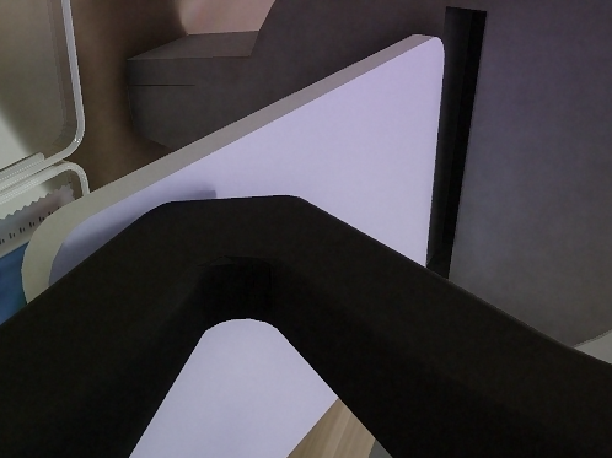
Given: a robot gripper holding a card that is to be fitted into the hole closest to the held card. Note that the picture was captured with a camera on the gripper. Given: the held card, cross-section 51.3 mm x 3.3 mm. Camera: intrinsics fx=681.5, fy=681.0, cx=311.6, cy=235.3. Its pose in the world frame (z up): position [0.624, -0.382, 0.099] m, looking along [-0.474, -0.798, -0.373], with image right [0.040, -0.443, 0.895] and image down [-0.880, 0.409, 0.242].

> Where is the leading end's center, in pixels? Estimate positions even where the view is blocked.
[424, 178]

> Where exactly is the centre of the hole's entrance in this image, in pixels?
[446, 165]

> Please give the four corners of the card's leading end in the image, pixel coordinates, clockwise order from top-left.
[426, 37], [445, 40], [422, 293], [407, 288]

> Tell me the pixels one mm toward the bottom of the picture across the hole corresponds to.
5.1

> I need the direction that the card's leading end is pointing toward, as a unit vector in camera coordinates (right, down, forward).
[0.55, -0.43, 0.72]

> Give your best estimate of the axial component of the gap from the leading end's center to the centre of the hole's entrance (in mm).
5.2

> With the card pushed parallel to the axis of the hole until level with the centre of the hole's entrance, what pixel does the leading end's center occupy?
[433, 166]

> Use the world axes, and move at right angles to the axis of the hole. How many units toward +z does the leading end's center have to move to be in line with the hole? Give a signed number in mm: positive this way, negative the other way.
2.2

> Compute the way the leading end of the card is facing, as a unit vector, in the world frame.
[0.06, -0.99, 0.12]

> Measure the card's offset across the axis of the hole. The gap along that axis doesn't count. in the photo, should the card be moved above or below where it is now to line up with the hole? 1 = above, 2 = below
1

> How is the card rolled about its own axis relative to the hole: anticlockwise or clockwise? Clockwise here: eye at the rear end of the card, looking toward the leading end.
anticlockwise

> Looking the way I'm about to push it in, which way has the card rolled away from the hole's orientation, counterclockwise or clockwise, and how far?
Counterclockwise, 2°.

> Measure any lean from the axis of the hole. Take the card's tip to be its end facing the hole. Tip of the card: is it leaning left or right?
Right.

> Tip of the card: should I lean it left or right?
Left.

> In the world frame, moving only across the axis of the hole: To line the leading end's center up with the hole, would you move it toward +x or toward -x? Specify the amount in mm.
0.8 mm +x

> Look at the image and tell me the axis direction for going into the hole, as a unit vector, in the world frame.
[0.06, -1.00, 0.00]
